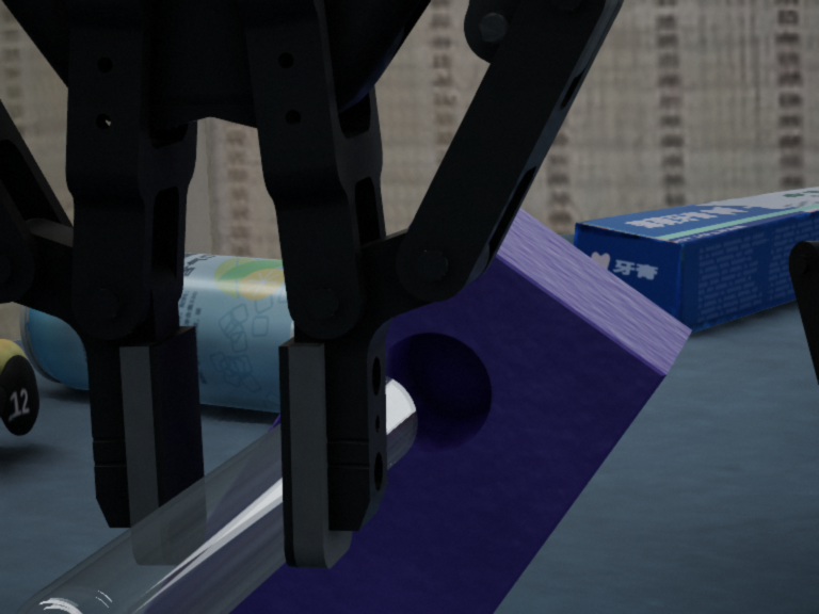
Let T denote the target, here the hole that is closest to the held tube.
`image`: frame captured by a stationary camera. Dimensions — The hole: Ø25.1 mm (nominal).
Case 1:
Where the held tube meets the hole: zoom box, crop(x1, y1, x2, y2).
crop(150, 180, 540, 570)
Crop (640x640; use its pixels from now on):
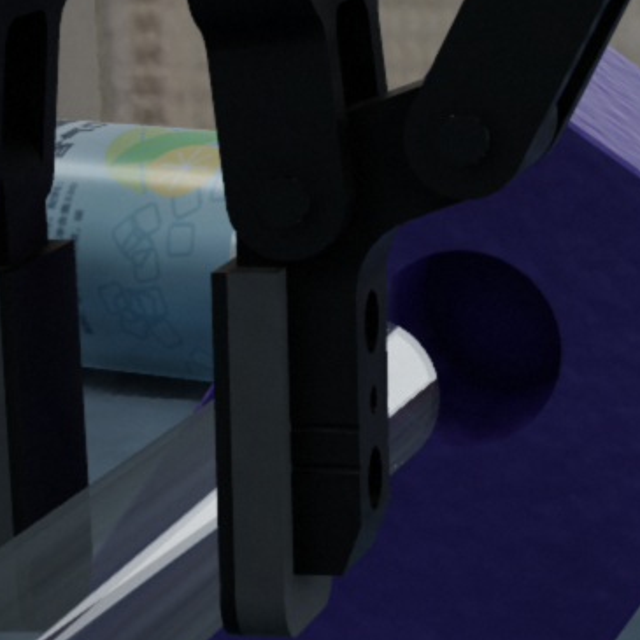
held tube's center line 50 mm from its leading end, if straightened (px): [268, 481]

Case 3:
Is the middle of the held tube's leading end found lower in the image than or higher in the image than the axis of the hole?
lower

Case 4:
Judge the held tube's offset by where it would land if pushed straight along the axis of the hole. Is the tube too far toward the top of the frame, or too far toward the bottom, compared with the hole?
Too far toward the bottom
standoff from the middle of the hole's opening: 13.4 mm
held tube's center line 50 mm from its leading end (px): [266, 469]
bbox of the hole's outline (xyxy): [364, 250, 561, 446]
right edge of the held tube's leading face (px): [440, 396]

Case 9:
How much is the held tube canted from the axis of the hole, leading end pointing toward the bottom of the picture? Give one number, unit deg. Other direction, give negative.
2
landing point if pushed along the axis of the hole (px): [383, 372]
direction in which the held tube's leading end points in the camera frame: [0.20, -0.13, 0.97]
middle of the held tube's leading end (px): [361, 393]
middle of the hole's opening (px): [462, 348]
